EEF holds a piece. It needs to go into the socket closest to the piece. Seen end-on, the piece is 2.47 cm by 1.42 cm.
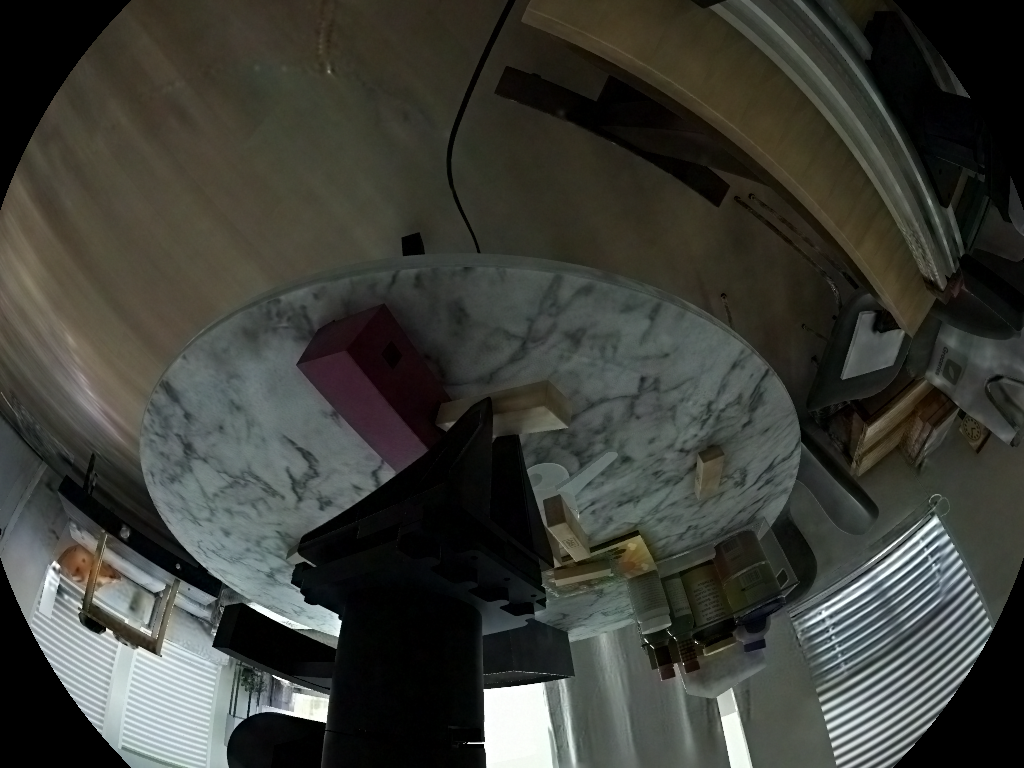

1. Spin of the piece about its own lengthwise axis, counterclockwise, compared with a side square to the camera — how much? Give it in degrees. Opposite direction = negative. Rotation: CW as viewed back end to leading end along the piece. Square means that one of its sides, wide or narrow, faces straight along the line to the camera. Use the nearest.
-33

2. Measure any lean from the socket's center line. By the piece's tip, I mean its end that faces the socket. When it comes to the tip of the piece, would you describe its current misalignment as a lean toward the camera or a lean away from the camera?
Away

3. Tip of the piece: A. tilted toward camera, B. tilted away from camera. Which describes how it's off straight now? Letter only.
B

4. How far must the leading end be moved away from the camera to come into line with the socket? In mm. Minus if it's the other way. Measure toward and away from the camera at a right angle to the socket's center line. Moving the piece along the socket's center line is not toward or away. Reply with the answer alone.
+0.1

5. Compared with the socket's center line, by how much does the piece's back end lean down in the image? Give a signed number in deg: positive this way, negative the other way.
-4

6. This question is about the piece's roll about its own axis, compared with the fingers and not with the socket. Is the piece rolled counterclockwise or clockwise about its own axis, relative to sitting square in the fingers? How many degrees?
Counterclockwise, 14°

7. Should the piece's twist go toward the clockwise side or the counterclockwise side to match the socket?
clockwise

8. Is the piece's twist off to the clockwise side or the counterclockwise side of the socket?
counterclockwise
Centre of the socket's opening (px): x=443, y=423
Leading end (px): x=451, y=422
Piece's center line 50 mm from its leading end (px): x=517, y=411
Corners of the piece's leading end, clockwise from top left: x=440, y=403, x=467, y=421, x=462, y=441, x=433, y=424
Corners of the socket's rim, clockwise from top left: x=437, y=398, x=458, y=426, x=450, y=446, x=427, y=419
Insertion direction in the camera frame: [-0.88, 0.10, 0.46]
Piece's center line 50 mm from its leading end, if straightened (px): x=525, y=418
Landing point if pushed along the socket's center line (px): x=443, y=423
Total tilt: 10°
